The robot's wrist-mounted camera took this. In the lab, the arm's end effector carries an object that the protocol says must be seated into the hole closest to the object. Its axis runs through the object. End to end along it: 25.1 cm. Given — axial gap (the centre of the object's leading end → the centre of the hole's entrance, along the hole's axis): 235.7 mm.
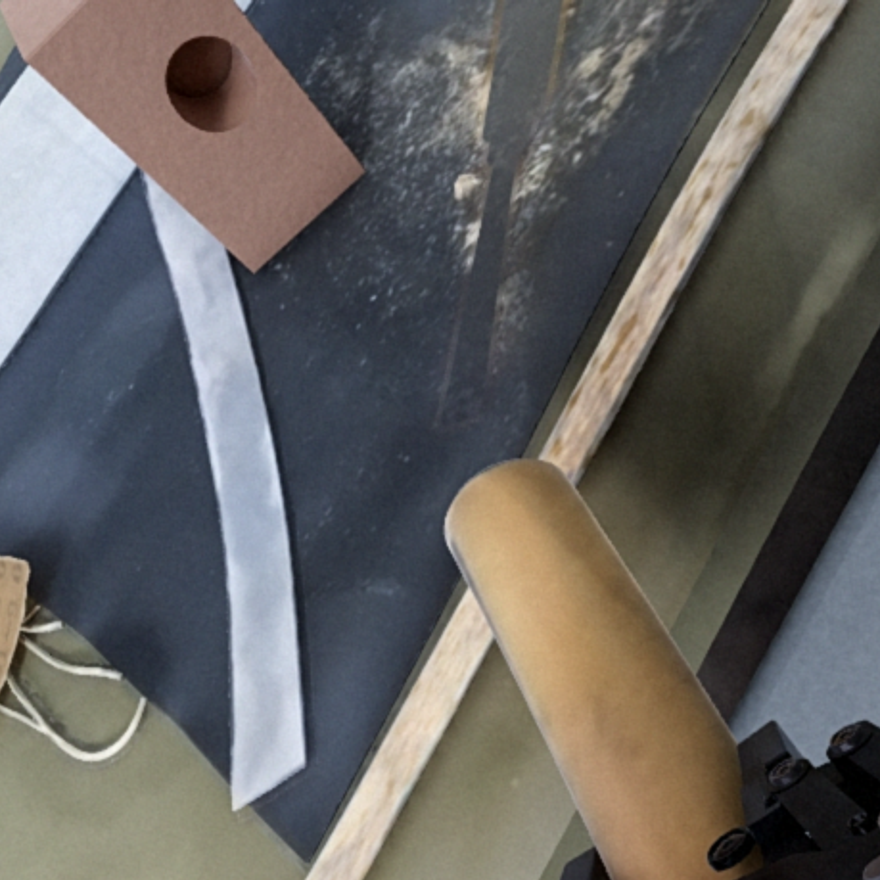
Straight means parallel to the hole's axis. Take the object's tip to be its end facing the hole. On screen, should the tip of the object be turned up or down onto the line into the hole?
up

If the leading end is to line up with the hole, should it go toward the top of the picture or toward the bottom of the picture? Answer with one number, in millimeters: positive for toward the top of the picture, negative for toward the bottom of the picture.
0.2

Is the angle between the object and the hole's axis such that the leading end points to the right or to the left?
right

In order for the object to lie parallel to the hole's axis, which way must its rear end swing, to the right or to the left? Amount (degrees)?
6 deg right

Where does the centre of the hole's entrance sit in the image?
[212, 85]

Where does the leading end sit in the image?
[503, 502]

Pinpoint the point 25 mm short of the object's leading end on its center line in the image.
[544, 576]

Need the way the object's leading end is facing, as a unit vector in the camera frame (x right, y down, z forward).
[-0.41, -0.72, 0.55]

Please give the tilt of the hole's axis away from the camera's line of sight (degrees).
24

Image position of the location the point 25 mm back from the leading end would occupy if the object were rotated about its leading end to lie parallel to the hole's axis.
[555, 576]

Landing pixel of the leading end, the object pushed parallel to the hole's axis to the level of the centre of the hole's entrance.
[211, 86]
